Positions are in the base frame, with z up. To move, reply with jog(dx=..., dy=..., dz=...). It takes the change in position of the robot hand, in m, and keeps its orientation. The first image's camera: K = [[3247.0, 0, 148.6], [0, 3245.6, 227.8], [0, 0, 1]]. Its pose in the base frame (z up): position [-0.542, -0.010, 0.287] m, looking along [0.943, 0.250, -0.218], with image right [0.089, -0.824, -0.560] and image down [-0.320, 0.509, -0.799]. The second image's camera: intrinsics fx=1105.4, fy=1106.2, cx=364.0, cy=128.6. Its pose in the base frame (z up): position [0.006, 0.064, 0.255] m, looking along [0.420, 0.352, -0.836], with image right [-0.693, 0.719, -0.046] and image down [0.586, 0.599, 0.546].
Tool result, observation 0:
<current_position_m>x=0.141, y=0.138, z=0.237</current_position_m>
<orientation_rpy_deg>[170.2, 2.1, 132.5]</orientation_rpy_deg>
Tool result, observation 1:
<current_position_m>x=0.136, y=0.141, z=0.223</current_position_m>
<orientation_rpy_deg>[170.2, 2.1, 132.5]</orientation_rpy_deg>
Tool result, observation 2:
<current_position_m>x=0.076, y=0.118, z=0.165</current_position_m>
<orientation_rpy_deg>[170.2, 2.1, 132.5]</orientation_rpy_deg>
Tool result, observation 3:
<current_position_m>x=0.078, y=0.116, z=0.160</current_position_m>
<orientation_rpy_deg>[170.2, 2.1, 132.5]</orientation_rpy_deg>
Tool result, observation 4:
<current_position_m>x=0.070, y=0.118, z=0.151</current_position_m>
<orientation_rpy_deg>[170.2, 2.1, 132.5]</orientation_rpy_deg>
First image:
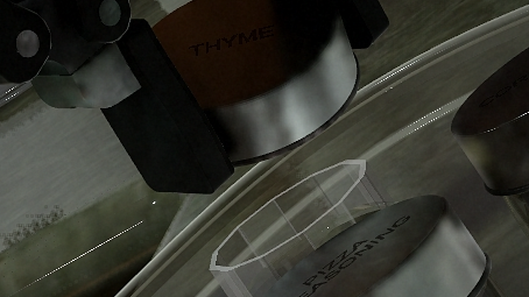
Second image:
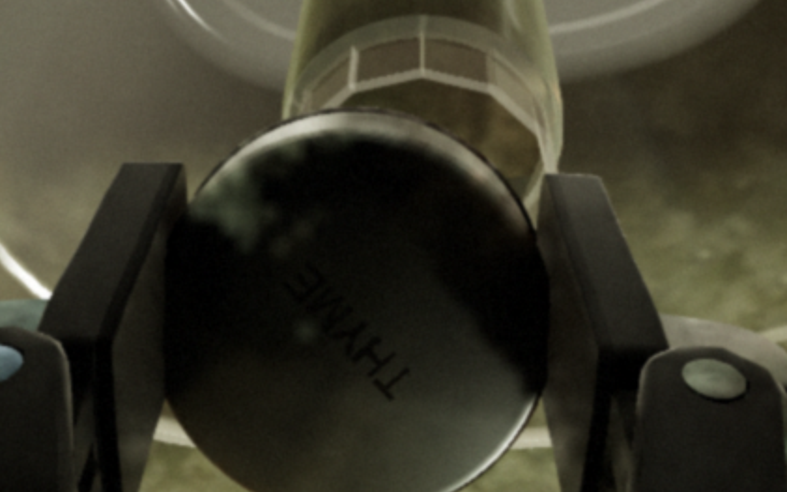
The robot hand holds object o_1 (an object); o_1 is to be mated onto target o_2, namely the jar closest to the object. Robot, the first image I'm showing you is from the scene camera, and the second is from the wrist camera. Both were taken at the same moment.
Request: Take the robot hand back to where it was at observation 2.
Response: jog(dx=0.006, dy=0.000, dz=0.014)

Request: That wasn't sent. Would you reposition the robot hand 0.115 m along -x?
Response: jog(dx=-0.115, dy=0.000, dz=0.000)
